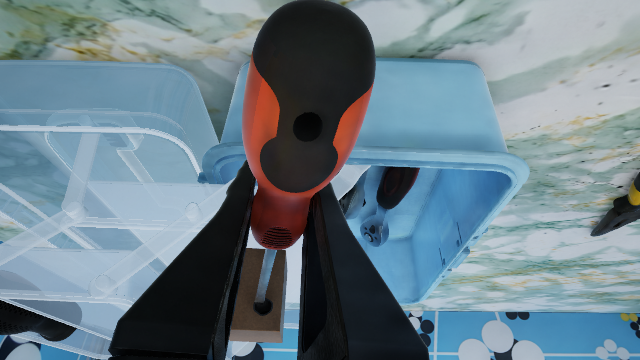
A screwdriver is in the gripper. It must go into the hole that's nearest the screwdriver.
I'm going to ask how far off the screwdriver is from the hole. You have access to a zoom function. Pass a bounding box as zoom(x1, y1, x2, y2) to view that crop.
zoom(210, 260, 310, 360)
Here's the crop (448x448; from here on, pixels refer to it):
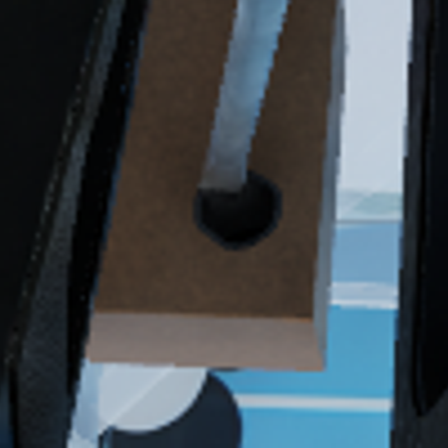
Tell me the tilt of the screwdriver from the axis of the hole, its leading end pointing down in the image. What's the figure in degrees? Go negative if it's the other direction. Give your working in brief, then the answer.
Leading end at (217, 196)
50 mm back along its center line: (247, 64)
If it were straight, that would be at (179, 90)
The difference has a component of 28.8 px up in the image
At about 8.71 px/mm, that's 28.8 / 8.71 = 3.3 mm
Its rear end leans asin(3.3 / 50) = 4° that way, so its leading end points down in the image
Final answer: 4
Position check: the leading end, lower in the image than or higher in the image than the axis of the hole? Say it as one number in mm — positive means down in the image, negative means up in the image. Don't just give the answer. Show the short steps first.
Leading end at (217, 196), hole at (238, 206)
Gap along the axis ≈ 2.7 mm
Pushed straight in, it lands at (219, 201)
Its miss has a component of 5.5 px up in the image
Scale that way ≈ 7.43 px/mm
Offset = 5.5 / 7.43 = 0.7 mm
Final answer: -0.7
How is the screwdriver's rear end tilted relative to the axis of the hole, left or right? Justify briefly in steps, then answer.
Leading end at (217, 196)
50 mm back along its center line: (247, 64)
If it were straight, that would be at (179, 90)
The difference has a component of 65.0 px right
At about 8.86 px/mm, that's 65.0 / 8.86 = 7.3 mm
Its rear end leans asin(7.3 / 50) = 8° that way, so its leading end points left
Final answer: right
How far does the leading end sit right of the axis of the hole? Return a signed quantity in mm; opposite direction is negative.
-2.6
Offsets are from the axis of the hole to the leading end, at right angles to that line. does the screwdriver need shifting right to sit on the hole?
yes
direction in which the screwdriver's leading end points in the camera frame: [-0.19, 0.55, 0.81]
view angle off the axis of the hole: 14°
